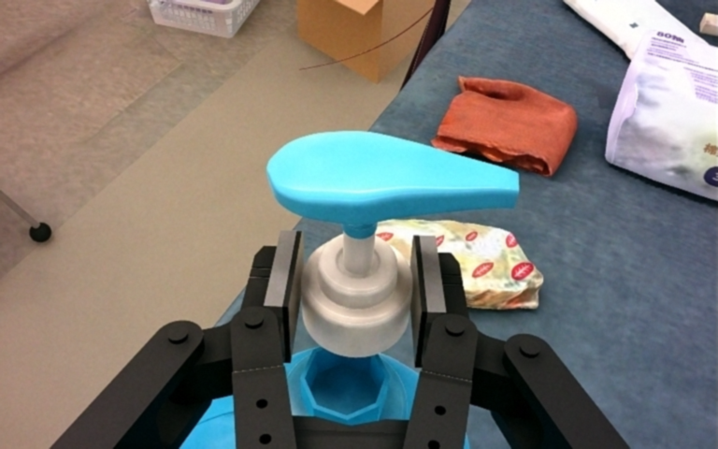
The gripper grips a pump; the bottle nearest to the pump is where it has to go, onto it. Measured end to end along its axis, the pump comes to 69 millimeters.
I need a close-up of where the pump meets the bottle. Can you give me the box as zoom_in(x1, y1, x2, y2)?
zoom_in(130, 49, 530, 449)
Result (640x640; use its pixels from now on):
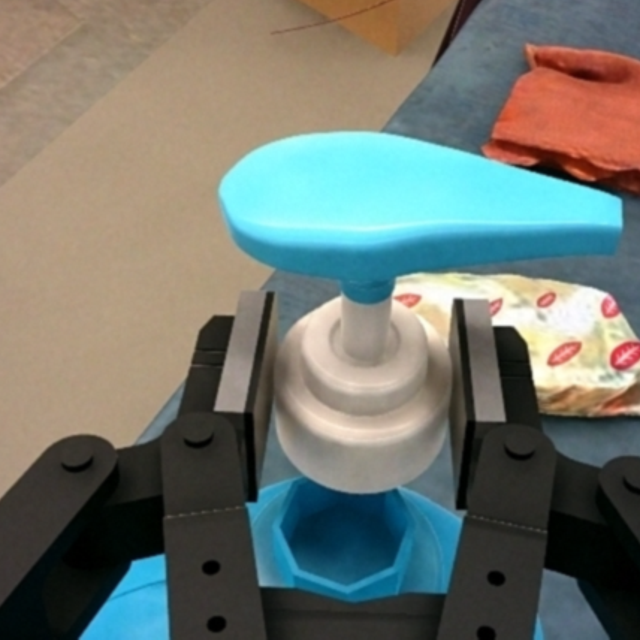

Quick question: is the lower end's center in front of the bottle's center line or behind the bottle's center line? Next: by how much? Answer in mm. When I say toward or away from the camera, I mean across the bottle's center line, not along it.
behind, 16 mm

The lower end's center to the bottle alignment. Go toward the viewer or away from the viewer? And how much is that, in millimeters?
toward, 16 mm

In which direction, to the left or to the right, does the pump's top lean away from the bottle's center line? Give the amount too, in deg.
left, 1°

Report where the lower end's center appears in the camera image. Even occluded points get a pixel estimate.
(361, 417)

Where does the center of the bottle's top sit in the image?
(344, 524)

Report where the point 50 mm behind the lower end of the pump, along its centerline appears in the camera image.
(368, 256)

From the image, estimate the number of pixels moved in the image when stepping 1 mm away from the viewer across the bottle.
4.4

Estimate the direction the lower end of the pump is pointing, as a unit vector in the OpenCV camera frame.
[-0.03, 0.65, 0.76]

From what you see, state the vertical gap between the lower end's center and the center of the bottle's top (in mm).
17 mm

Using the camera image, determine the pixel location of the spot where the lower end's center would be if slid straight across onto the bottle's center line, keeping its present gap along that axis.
(346, 485)

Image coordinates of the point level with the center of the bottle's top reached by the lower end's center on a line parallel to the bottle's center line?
(358, 458)
